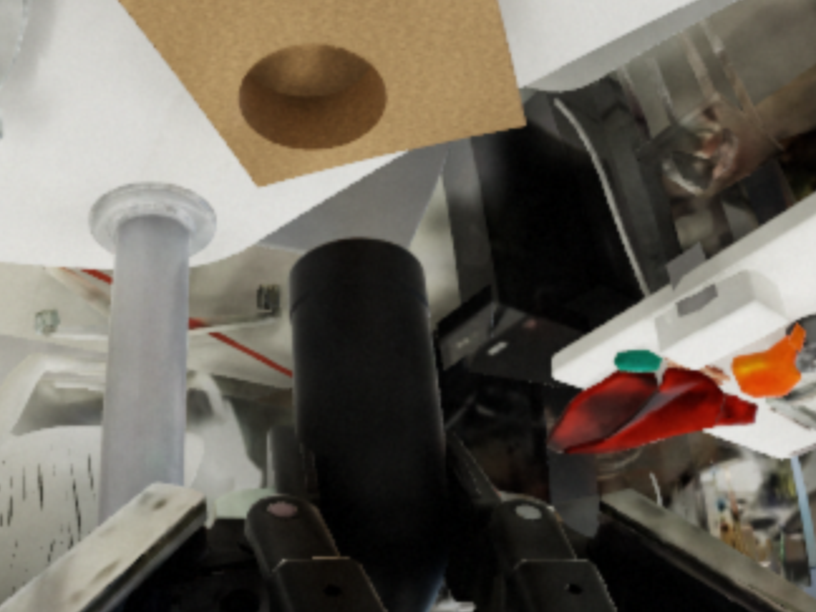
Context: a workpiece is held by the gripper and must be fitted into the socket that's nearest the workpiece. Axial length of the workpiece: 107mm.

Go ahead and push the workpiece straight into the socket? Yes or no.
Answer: No. Move the workpiece 6.0 mm to the left and 23.5 mm toward the viewer. Then push it straight in.
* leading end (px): (355, 273)
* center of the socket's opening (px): (312, 100)
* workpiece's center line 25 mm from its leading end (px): (364, 369)
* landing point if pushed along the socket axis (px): (344, 163)
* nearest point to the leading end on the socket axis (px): (322, 214)
